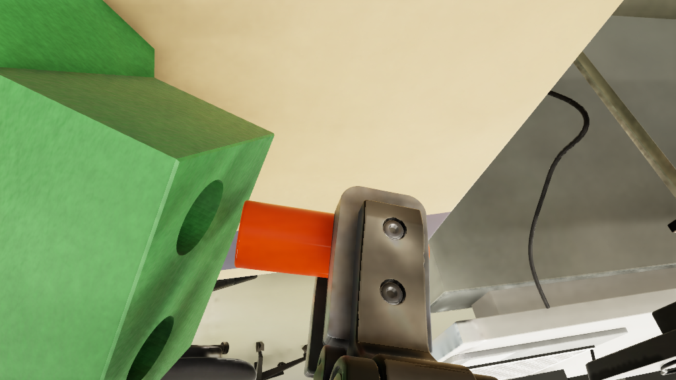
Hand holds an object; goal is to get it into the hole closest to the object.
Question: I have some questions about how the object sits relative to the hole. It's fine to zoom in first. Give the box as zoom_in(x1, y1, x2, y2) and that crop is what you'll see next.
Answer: zoom_in(100, 80, 360, 340)
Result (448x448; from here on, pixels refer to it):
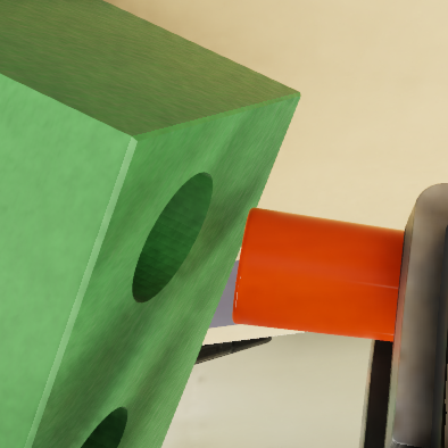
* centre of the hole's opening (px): (174, 236)
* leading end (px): (241, 264)
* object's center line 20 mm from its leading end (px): (379, 282)
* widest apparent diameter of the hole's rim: 147 px
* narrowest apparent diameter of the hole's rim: 44 px
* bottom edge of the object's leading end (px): (231, 323)
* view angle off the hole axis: 73°
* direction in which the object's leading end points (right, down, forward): [-0.98, -0.15, -0.14]
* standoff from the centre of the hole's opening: 0.8 cm
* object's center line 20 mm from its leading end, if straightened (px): (367, 325)
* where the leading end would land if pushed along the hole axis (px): (191, 240)
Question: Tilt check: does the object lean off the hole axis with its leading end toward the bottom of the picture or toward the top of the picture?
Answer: down
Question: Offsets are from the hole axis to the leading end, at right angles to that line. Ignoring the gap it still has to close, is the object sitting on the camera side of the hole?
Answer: No
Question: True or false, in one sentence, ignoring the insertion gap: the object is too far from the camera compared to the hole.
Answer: True, it is too far from the camera.
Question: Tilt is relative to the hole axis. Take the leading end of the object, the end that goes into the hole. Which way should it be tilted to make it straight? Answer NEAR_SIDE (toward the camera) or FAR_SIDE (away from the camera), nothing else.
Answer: FAR_SIDE
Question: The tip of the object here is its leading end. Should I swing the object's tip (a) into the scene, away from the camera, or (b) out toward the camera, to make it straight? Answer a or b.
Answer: a
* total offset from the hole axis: 0.8 cm
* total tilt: 21°
